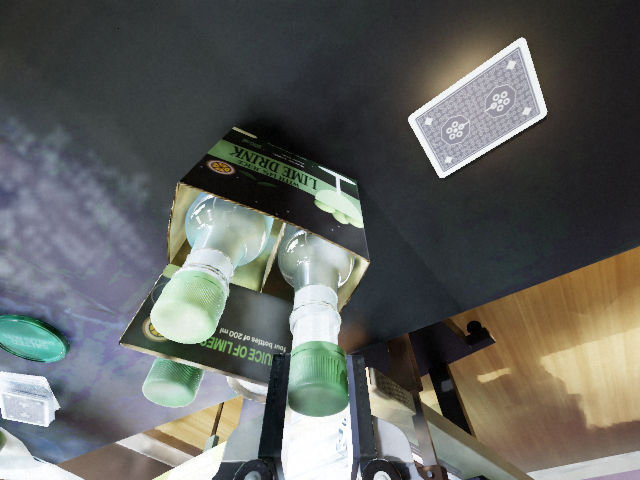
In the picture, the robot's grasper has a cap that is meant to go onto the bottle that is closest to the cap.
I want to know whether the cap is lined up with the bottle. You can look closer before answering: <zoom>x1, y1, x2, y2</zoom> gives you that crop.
<zoom>260, 310, 390, 440</zoom>
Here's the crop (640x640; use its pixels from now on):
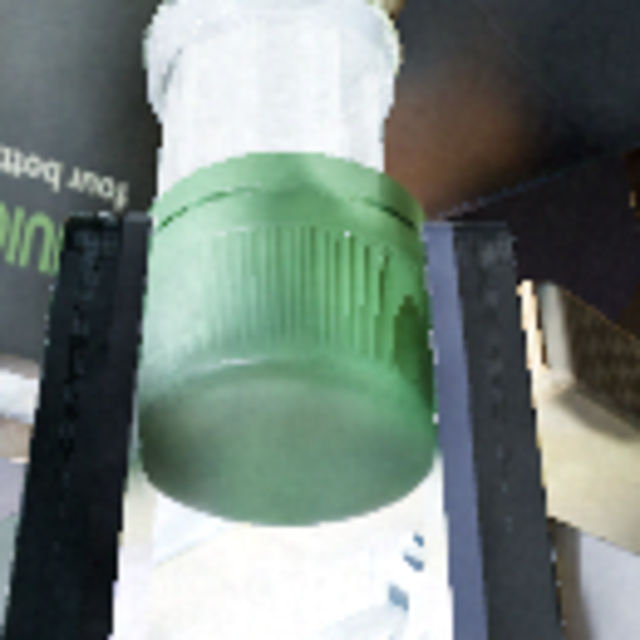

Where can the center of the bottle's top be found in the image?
(269, 214)

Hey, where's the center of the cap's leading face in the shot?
(287, 239)

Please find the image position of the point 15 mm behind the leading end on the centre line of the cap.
(286, 408)

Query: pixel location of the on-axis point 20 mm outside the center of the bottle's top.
(264, 435)

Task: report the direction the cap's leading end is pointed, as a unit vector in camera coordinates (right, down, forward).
[0.00, -0.56, 0.83]

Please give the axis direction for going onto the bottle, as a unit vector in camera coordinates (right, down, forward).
[0.00, -0.56, 0.83]

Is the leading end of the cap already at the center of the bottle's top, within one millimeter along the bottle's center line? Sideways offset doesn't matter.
no

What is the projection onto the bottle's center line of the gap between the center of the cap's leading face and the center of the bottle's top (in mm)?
4 mm

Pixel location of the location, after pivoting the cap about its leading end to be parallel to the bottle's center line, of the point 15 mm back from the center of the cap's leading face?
(285, 408)

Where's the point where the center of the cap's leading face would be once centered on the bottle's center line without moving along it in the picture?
(268, 251)

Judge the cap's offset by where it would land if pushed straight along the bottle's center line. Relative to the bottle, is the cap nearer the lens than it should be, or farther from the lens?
Nearer

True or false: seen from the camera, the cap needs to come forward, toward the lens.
False
